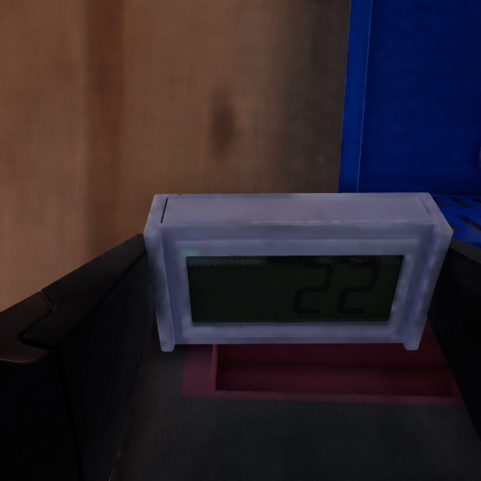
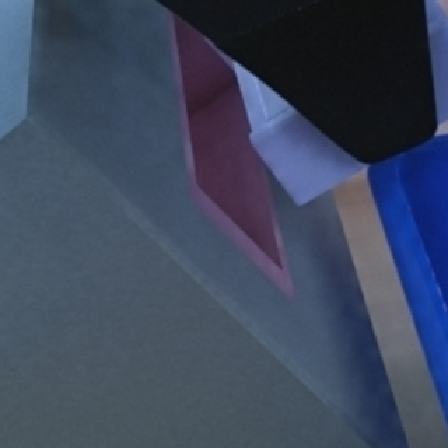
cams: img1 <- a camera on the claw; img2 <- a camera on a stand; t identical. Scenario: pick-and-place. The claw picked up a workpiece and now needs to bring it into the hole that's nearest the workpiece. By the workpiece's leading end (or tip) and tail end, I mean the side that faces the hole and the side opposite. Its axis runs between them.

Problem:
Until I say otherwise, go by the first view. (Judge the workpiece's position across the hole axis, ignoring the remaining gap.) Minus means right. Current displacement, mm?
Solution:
14.7 mm
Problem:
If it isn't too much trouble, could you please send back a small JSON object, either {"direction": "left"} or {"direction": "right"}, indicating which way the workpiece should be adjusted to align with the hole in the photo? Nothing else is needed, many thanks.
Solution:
{"direction": "right"}
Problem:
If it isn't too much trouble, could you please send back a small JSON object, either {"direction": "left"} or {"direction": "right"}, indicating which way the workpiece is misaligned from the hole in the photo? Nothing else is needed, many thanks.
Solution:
{"direction": "left"}
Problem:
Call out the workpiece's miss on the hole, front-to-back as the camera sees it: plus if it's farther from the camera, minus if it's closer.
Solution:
+1.1 mm
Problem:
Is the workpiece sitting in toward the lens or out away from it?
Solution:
out
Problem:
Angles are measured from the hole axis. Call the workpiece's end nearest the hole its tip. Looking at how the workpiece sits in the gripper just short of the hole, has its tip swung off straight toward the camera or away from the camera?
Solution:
Its tip has swung 6° toward the camera.
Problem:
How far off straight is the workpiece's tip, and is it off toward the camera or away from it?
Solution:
6°, toward the camera
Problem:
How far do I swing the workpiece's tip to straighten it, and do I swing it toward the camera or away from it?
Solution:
6°, away from the camera
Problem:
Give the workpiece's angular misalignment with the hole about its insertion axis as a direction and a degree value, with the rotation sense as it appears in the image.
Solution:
anticlockwise 2 deg
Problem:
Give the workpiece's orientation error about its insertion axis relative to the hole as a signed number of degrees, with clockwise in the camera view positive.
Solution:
-2°
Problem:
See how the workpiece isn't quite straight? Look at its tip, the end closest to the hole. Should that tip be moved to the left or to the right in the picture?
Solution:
Left
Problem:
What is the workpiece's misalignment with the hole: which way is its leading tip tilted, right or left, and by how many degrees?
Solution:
Right, 2 degrees
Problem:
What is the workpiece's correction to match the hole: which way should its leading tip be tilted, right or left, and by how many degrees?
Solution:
Left, 2 degrees
